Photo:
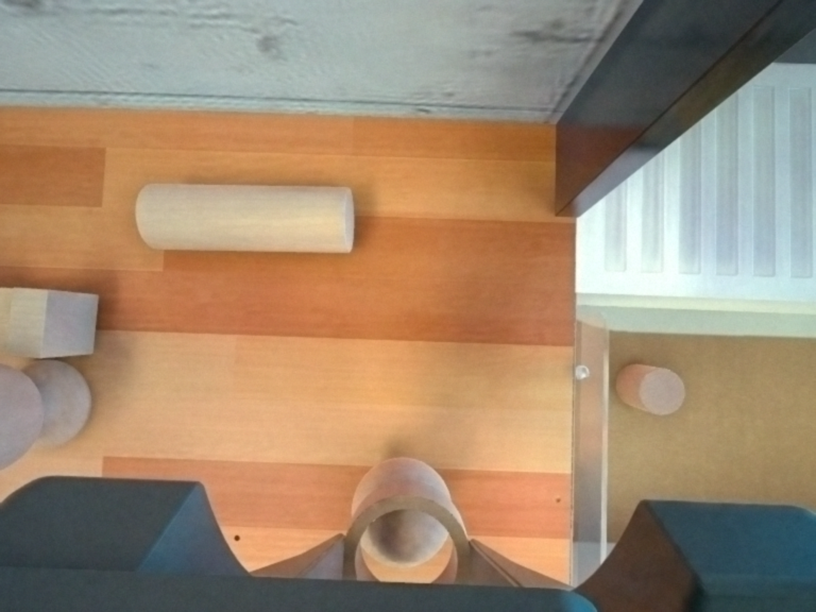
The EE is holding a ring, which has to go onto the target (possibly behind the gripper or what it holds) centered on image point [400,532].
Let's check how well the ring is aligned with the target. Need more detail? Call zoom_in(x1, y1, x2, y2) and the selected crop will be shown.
zoom_in(320, 392, 540, 612)
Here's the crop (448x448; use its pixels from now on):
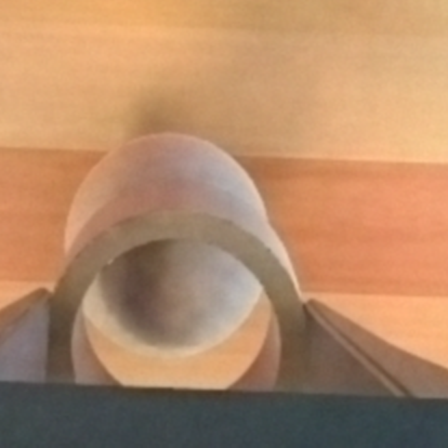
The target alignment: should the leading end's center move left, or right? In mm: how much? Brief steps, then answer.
Leading end at (176, 303), target at (165, 286)
Gap along the axis ≈ 6.9 mm
Pushed straight on, it lands at (177, 284)
Its miss has a component of 11.8 px right
Scale that way ≈ 5.62 px/mm
Offset = 11.8 / 5.62 = 2.1 mm
So: 2.1 mm left
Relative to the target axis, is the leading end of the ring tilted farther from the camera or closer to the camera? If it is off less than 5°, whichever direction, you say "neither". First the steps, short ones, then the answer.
Leading end at (176, 303)
10 mm back along its center line: (176, 330)
If it were straight, that would be at (176, 333)
The difference has a component of 2.9 px closer to the camera
At about 6.44 px/mm, that's 2.9 / 6.44 = 0.5 mm
Its back end leans asin(0.5 / 10) = 3° that way, so its leading end points farther from the camera
So: neither
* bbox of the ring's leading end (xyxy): [57, 179, 297, 430]
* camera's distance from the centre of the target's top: 18.1 cm
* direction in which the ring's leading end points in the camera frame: [0.00, 0.09, 1.00]
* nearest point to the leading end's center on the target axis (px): (164, 305)
